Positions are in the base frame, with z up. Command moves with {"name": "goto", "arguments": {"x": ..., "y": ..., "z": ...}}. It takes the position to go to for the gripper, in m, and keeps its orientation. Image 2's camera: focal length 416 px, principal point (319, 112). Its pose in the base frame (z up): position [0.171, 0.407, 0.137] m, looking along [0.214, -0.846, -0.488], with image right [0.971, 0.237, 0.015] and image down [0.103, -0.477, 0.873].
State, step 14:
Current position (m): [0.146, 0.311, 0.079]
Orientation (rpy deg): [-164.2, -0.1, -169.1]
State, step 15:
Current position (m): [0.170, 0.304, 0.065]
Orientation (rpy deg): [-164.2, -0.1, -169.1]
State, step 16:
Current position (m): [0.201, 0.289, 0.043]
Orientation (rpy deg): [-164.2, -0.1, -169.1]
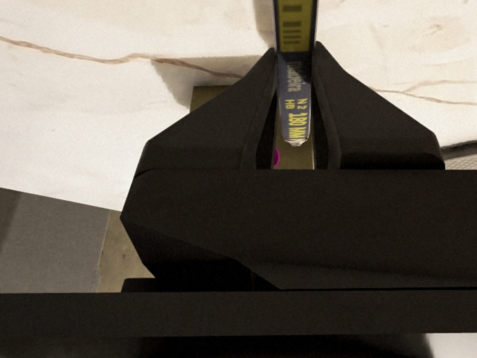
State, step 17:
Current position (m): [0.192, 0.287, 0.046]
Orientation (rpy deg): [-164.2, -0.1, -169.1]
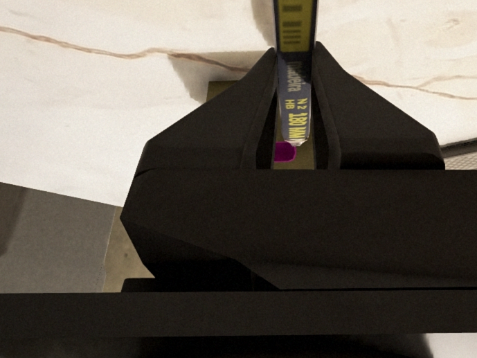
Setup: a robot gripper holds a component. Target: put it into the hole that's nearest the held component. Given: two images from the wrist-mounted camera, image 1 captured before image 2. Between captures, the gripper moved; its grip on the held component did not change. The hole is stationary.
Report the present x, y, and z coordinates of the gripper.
[0.192, 0.287, 0.046]
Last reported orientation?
[-164.2, -0.1, -169.1]
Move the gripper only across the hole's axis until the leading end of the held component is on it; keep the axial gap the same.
{"name": "goto", "arguments": {"x": 0.183, "y": 0.284, "z": 0.046}}
